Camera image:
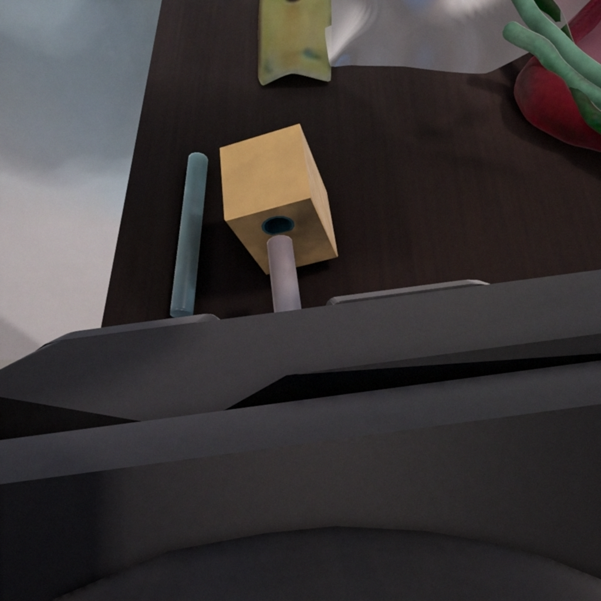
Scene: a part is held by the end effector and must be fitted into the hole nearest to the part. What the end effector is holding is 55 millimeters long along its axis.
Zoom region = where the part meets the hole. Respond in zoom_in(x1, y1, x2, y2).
zoom_in(200, 200, 350, 350)
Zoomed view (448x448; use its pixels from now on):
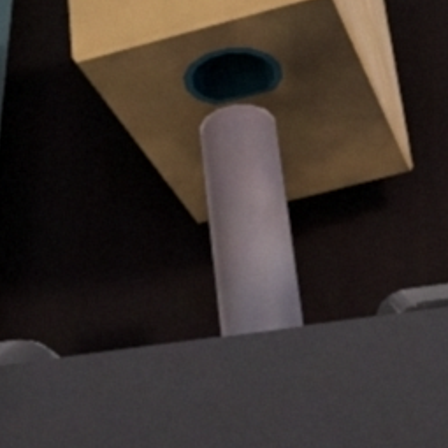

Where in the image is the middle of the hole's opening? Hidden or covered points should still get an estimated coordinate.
(233, 77)

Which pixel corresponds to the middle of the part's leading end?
(237, 127)

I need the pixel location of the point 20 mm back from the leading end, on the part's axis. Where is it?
(258, 300)

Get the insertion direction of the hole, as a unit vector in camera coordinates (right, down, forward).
[-0.12, -0.89, 0.44]

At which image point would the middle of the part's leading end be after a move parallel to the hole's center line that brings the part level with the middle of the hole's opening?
(230, 68)

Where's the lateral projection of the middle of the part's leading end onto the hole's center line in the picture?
(240, 136)

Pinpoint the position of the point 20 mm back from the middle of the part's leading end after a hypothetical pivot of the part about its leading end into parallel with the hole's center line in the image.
(259, 305)

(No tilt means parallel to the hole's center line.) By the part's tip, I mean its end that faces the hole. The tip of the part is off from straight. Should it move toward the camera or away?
toward

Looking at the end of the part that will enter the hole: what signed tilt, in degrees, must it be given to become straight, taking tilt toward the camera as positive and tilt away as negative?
3°

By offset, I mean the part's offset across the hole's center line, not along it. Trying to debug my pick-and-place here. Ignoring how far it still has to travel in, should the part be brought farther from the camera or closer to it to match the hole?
Farther
